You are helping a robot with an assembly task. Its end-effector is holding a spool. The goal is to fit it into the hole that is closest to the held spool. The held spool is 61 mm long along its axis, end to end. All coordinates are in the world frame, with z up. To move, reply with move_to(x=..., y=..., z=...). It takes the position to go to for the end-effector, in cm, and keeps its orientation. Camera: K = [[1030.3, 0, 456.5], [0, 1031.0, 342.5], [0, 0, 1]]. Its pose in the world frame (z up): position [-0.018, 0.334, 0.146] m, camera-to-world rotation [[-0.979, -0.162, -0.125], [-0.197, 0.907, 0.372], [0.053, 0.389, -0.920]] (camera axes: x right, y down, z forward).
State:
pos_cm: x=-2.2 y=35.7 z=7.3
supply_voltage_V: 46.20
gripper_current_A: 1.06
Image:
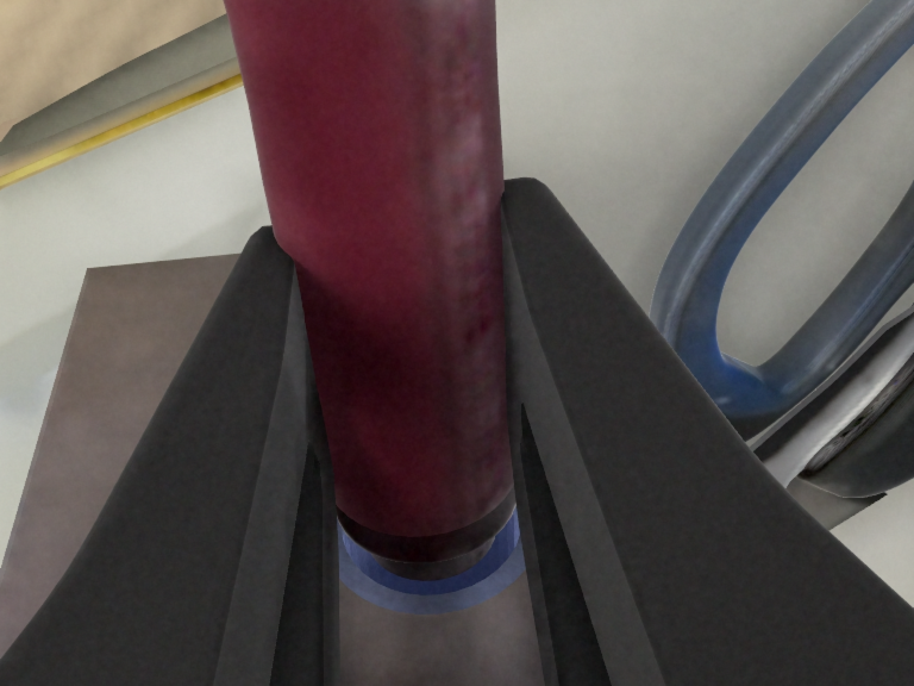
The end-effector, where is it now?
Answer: x=-2.2 y=35.7 z=7.3
